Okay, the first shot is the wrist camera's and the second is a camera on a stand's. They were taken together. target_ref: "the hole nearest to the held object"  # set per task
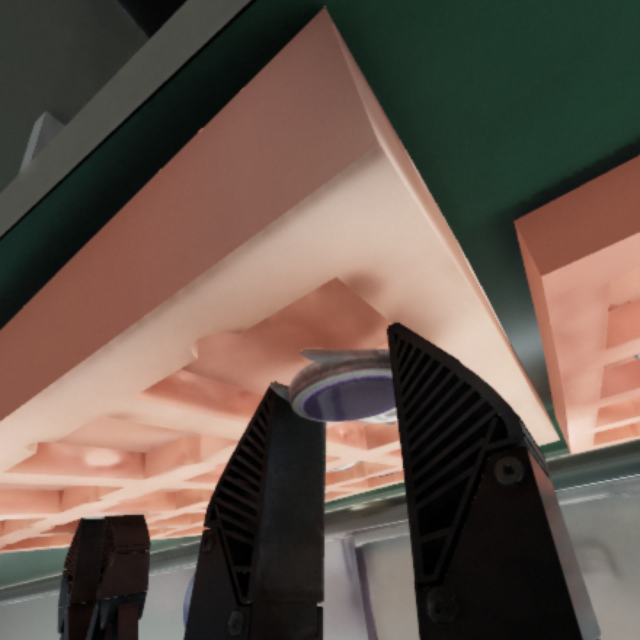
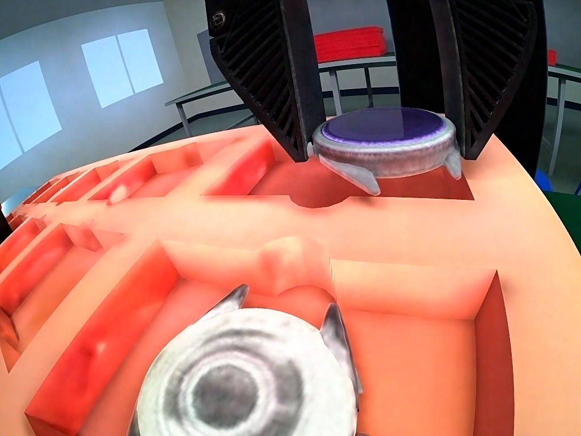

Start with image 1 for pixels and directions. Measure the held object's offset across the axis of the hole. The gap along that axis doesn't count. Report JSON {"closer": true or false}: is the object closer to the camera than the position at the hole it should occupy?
{"closer": true}

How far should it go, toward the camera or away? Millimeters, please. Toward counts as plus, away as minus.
-2.7 mm

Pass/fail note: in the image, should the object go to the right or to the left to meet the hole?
To the left

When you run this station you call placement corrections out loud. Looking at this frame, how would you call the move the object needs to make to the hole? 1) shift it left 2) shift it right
1

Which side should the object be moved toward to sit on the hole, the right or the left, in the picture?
left
